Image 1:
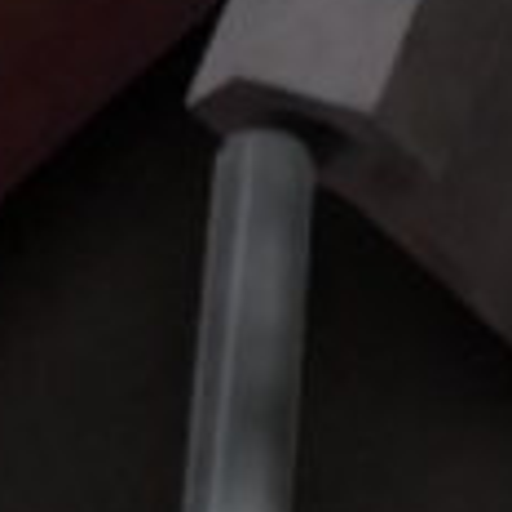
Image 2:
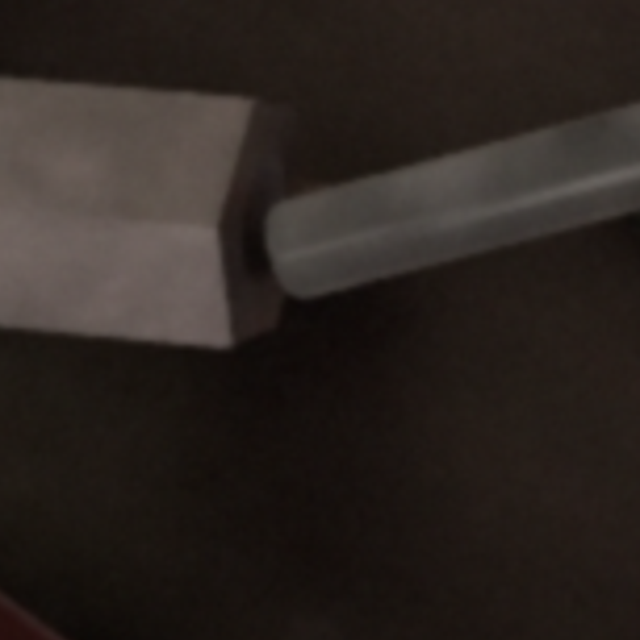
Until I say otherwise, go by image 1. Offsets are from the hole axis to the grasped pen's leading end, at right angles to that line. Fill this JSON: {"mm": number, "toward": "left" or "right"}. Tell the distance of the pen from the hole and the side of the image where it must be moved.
{"mm": 3, "toward": "right"}
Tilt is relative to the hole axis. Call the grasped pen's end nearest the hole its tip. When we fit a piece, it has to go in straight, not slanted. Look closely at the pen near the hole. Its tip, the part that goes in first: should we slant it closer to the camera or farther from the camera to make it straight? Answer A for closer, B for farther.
A
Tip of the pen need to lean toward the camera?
Yes
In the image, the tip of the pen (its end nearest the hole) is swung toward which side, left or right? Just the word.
left
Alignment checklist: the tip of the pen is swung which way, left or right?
left
